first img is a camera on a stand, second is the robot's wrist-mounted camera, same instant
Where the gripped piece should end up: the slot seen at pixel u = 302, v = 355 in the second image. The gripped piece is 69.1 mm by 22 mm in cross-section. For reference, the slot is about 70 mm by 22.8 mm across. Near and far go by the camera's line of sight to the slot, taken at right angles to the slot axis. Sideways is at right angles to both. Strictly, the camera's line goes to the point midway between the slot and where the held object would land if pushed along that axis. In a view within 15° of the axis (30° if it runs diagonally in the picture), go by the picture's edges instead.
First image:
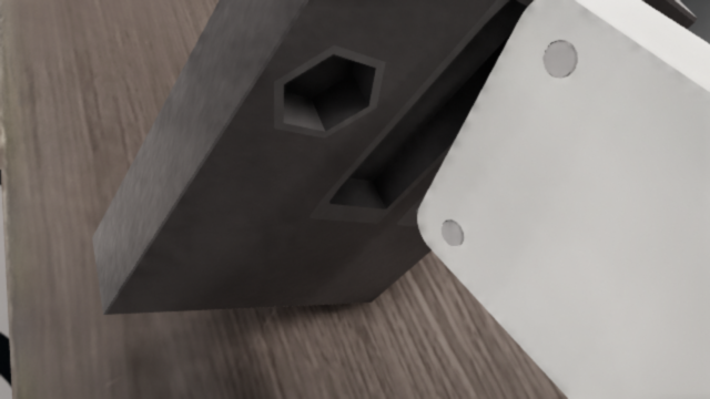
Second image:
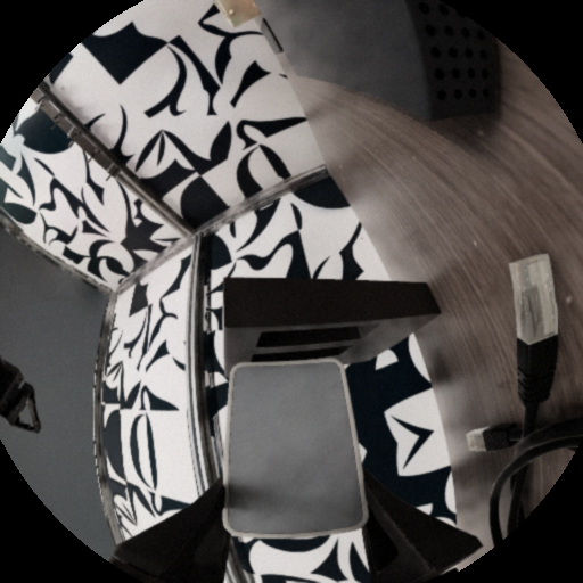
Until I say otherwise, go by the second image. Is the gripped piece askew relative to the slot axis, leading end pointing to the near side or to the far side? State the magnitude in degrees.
far side, 15°

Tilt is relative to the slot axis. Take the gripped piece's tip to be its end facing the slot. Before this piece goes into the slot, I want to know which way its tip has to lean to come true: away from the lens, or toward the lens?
Toward the lens

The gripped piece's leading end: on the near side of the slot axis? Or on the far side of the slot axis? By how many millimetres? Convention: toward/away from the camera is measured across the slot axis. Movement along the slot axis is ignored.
near side, 6 mm

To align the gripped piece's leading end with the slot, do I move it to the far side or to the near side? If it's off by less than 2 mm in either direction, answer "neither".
far side

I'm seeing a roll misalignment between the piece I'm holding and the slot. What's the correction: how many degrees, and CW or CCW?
15° CW

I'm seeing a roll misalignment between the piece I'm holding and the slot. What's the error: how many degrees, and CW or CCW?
15° CCW

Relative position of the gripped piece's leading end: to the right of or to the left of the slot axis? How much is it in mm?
left, 11 mm
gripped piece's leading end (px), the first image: (490, 114)
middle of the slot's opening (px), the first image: (436, 123)
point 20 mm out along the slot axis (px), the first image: (471, 185)
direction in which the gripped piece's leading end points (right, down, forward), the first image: [-0.60, -0.67, 0.44]
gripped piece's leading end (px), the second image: (287, 368)
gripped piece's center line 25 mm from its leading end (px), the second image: (289, 404)
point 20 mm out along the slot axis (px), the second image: (307, 383)
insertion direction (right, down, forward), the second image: [-0.17, -0.83, 0.52]
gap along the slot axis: 8 mm
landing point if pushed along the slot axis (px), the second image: (285, 356)
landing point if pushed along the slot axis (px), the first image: (474, 89)
